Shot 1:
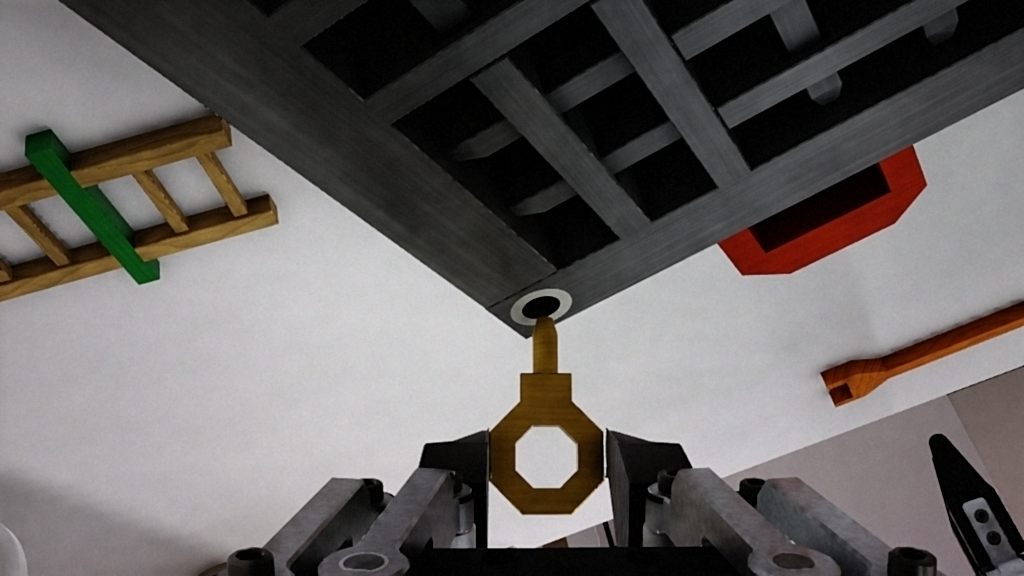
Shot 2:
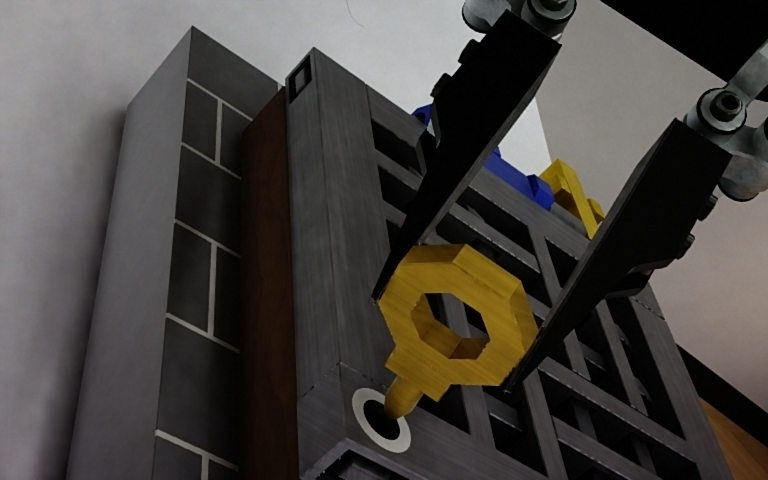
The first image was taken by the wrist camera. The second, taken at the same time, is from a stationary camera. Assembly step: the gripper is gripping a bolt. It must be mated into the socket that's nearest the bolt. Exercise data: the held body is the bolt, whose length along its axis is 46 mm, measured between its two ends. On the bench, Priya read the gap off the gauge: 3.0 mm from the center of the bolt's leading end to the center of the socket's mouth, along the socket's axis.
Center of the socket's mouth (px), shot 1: (541, 307)
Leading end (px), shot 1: (544, 317)
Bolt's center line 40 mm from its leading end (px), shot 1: (546, 490)
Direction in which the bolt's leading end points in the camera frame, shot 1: [0.00, -0.97, 0.22]
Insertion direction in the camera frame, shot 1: [-0.22, -0.81, 0.55]
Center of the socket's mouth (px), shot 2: (381, 419)
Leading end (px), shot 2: (392, 411)
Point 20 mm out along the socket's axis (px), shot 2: (451, 359)
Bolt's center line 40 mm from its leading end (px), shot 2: (473, 290)
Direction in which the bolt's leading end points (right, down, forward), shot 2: [-0.34, 0.62, 0.71]
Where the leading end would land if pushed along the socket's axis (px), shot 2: (382, 420)
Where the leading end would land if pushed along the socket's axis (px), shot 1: (541, 307)

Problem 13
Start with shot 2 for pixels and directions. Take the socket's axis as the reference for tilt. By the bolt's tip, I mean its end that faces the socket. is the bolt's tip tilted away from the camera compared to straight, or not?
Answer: yes
